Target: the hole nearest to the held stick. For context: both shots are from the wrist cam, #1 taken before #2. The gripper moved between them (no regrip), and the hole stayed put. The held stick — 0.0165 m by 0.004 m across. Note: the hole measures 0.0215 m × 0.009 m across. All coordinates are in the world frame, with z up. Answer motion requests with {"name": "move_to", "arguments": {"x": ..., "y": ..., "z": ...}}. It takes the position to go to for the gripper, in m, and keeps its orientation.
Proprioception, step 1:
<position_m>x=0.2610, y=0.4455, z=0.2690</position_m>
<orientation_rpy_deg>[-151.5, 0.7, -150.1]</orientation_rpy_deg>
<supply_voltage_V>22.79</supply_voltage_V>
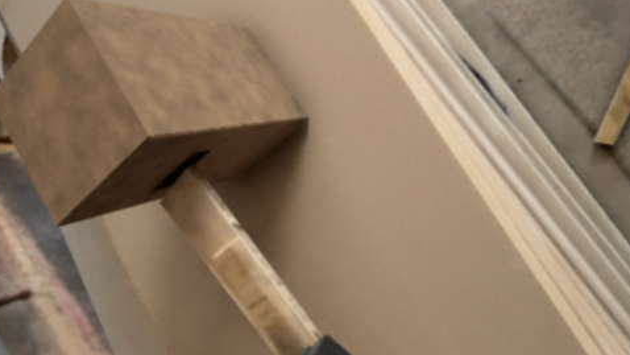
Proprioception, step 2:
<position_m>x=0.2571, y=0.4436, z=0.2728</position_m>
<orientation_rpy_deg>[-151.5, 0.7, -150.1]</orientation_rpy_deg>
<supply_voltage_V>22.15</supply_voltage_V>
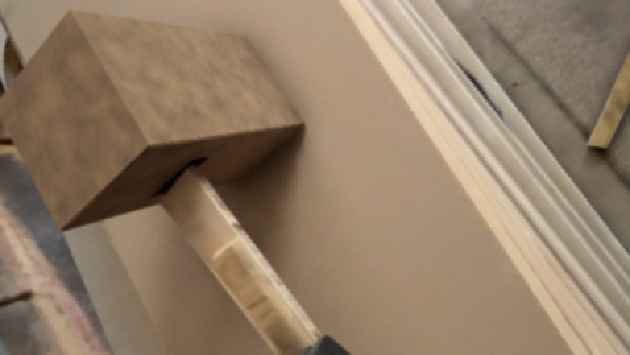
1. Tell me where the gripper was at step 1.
x=0.2610, y=0.4455, z=0.2690
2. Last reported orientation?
[-151.5, 0.7, -150.1]
